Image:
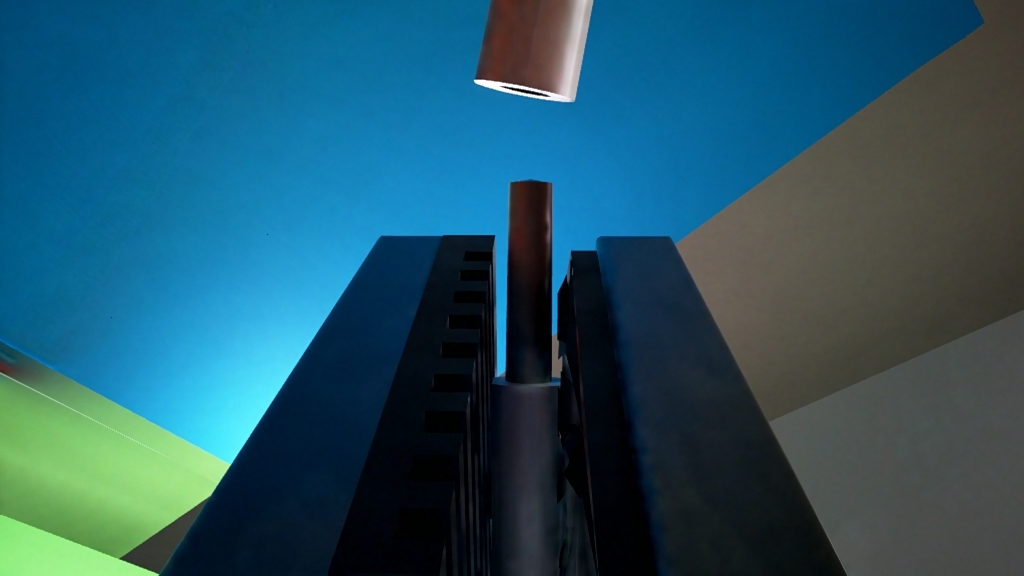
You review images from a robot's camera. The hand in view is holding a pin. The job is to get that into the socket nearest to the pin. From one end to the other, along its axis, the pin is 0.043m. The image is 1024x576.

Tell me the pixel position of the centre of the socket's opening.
[525, 89]
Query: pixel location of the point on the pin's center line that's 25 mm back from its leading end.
[527, 518]
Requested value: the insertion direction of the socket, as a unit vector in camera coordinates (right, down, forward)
[0.24, -0.97, -0.09]
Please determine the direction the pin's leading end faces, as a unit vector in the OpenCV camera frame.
[0.01, -1.00, -0.02]
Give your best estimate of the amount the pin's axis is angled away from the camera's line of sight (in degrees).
85°
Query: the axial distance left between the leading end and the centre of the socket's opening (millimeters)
5.0 mm
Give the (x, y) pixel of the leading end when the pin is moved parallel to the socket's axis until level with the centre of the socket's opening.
[547, 111]
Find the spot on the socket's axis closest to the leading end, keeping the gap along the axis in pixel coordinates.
[506, 168]
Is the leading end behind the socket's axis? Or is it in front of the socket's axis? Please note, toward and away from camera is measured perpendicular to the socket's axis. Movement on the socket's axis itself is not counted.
behind
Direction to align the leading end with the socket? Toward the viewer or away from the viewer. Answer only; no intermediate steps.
toward
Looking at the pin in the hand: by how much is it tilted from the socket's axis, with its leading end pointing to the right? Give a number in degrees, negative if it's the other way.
-13
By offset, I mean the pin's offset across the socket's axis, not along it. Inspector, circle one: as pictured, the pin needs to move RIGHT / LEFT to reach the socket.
Left
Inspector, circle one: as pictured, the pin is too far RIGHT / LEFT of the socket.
Right
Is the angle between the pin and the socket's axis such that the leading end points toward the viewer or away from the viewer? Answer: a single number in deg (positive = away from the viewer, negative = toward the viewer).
4
